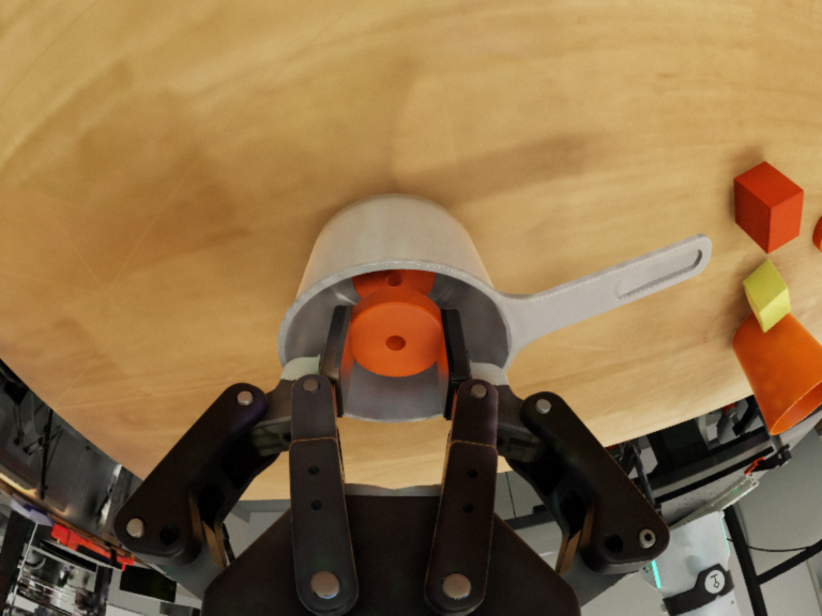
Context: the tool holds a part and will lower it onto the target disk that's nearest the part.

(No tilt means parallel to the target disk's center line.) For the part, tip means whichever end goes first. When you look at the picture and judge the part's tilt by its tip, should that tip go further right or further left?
The tip should go further left.
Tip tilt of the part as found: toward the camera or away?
As found, the tip is tilted 6° away from the camera.
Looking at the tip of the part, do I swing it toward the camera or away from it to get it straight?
Toward
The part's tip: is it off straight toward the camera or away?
Away, by 6°.
